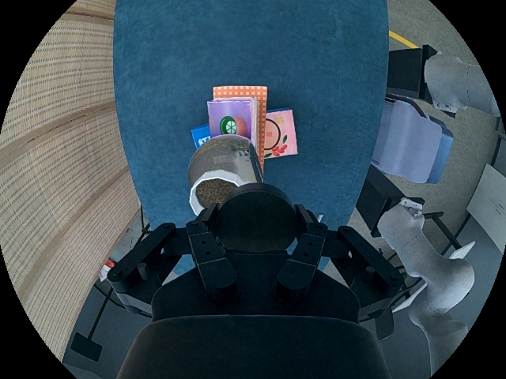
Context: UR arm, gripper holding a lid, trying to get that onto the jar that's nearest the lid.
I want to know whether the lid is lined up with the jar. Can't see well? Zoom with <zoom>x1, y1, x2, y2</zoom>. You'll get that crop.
<zoom>130, 90, 350, 310</zoom>
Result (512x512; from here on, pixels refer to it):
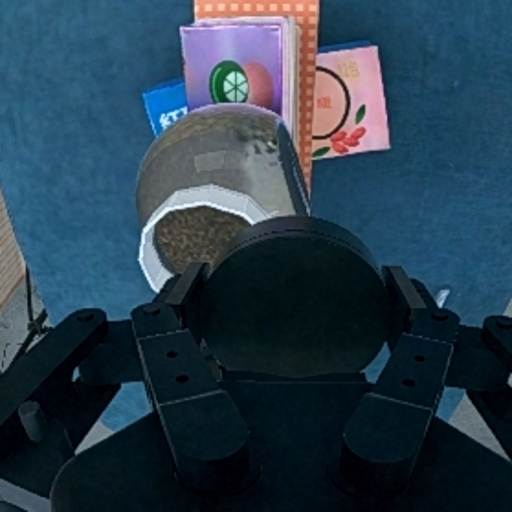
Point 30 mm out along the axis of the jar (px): (191,319)

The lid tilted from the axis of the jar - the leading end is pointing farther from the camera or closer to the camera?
Farther

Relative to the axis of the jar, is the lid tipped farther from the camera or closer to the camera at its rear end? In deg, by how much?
8.4° closer
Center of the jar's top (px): (207,266)
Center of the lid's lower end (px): (295,297)
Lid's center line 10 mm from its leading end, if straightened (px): (294,316)
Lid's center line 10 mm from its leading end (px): (294,313)
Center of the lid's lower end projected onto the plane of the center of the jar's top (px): (295,273)
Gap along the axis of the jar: 14.6 mm
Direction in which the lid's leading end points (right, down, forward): [0.03, -0.40, 0.92]
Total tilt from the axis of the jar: 8.5°
